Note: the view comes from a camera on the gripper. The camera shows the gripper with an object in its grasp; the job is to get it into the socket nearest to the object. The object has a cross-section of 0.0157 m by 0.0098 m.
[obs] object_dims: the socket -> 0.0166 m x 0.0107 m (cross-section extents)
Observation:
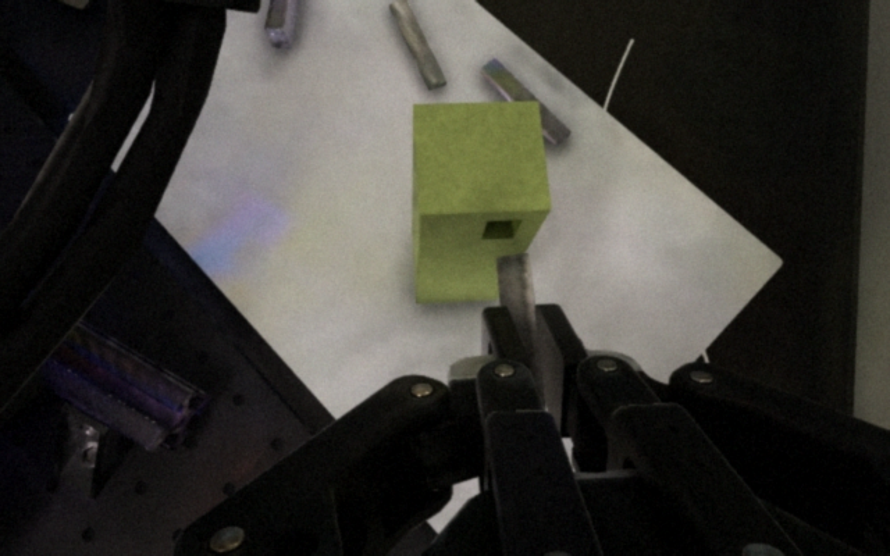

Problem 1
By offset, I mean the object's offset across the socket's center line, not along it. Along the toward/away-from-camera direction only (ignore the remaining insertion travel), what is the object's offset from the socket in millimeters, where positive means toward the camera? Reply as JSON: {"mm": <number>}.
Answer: {"mm": -3}
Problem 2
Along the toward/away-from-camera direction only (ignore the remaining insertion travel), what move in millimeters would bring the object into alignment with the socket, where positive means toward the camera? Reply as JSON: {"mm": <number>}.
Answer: {"mm": 3}
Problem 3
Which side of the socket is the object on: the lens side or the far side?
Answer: the far side
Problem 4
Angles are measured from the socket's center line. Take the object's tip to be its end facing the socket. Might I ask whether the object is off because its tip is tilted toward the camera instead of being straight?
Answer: No
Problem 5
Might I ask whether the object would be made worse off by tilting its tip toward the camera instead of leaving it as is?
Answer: No
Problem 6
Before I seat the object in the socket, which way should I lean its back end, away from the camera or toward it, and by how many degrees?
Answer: Away from the camera, by 5.0 degrees.
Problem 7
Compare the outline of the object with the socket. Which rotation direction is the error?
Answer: Counterclockwise
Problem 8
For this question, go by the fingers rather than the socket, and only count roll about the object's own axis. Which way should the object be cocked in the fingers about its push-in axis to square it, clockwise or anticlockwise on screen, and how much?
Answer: clockwise, 13.0°
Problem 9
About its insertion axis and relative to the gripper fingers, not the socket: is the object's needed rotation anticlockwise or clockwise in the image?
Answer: clockwise
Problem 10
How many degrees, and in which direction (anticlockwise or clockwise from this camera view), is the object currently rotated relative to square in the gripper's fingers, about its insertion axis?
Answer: 13.0°, anticlockwise
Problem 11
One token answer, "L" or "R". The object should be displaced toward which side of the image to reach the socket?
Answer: L
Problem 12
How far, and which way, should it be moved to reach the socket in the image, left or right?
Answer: 3 mm left
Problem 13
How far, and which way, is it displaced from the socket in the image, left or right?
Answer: 3 mm right
